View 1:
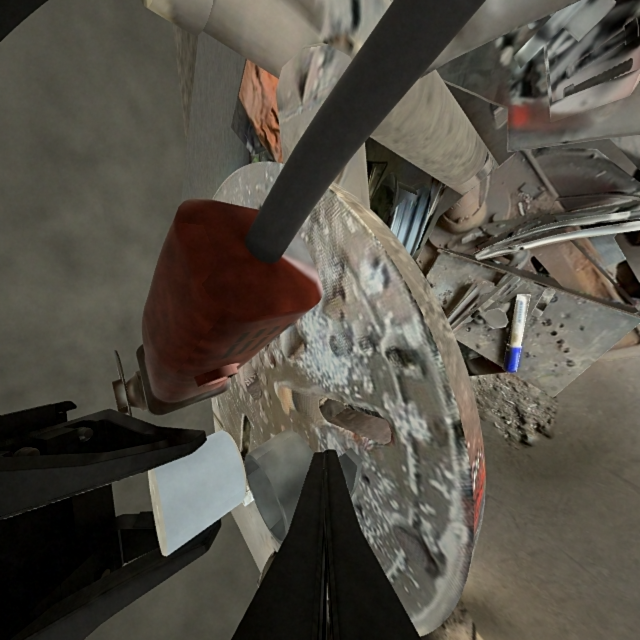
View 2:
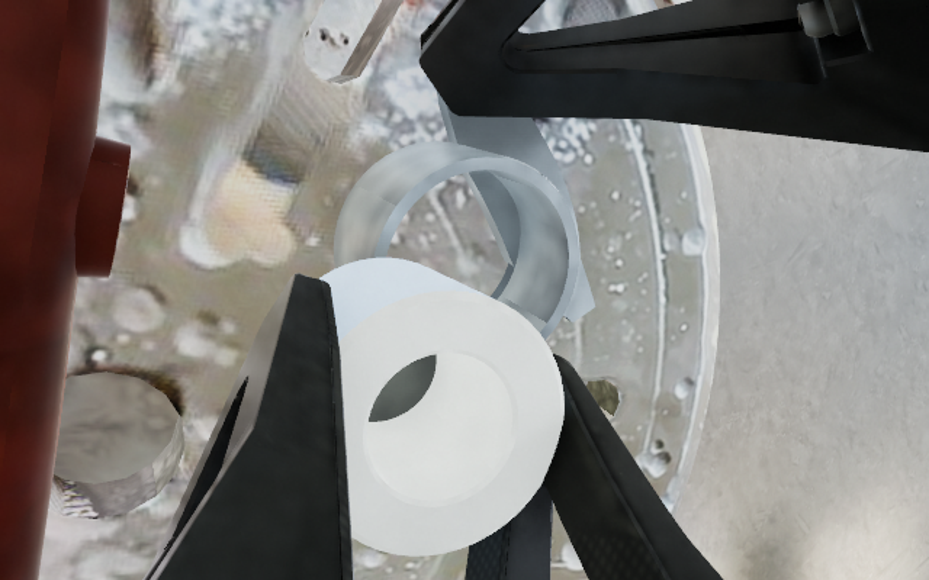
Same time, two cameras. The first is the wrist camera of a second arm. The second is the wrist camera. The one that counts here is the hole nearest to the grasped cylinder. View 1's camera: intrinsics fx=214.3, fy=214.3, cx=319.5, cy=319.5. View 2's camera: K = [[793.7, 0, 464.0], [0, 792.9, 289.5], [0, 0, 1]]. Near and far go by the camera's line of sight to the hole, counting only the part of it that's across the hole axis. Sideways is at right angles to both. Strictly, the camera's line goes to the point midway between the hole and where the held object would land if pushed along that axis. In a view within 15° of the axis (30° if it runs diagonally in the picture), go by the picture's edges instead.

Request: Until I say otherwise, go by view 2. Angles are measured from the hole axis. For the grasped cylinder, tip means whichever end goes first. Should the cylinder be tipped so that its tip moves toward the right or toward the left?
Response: Its tip should move toward the left.

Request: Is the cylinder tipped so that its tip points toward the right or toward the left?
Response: Its tip points toward the right.

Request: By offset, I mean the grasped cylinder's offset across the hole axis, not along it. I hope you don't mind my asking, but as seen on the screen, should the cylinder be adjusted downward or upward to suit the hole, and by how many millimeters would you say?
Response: Upward, 12 mm

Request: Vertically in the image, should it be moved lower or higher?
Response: Higher

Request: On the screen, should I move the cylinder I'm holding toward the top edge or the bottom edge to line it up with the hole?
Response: top

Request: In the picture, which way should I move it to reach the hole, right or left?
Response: right

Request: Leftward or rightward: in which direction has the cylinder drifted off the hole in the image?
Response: Leftward

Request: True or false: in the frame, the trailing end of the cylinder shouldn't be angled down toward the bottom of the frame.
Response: False
